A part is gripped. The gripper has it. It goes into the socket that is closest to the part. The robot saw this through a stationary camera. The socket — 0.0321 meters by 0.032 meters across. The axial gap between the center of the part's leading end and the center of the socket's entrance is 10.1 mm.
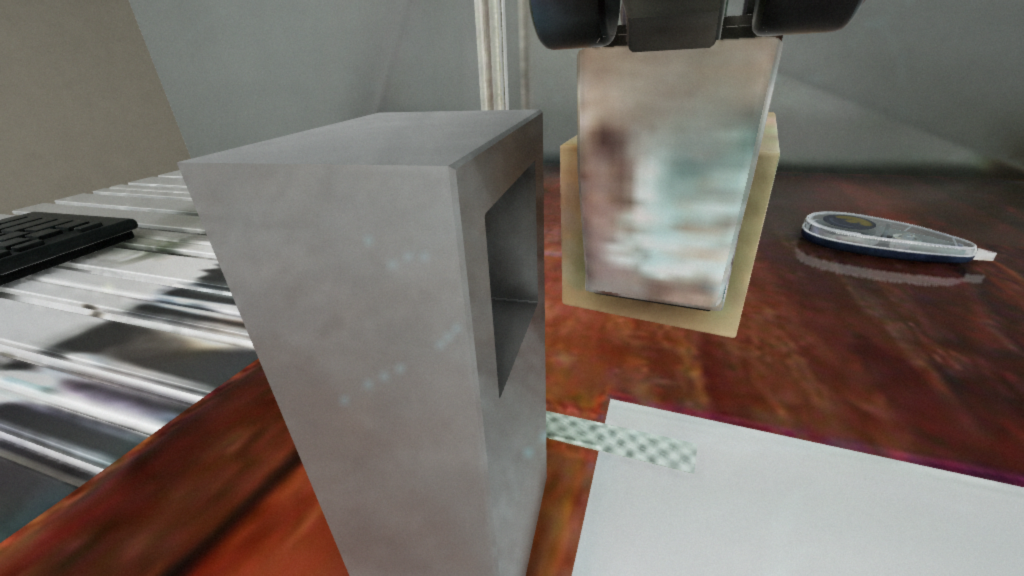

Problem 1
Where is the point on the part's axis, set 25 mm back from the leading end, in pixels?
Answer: (725, 217)
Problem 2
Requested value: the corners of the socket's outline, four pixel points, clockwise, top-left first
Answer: (535, 159), (538, 302), (499, 400), (484, 214)
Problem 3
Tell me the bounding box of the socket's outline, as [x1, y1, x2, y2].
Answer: [484, 159, 538, 400]
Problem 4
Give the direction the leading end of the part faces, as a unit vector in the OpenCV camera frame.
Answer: [-0.89, -0.17, 0.42]
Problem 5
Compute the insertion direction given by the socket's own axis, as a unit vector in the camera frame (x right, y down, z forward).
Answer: [-0.97, -0.08, 0.24]
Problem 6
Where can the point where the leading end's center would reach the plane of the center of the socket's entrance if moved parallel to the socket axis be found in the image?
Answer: (537, 202)
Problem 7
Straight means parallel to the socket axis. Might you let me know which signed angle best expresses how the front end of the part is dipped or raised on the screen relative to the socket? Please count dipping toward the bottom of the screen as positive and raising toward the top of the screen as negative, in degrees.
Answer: -4°
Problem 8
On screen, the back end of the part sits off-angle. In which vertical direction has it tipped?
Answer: Down
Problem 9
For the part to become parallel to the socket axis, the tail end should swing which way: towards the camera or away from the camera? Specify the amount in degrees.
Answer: Away, 11 degrees
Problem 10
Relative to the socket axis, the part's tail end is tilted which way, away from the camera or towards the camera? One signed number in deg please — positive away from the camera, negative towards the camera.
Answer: -11
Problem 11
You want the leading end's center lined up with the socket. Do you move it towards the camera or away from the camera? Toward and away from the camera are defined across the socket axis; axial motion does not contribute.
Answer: Towards
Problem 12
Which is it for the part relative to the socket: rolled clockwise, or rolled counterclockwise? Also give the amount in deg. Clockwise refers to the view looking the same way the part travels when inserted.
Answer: Counterclockwise, 2 degrees
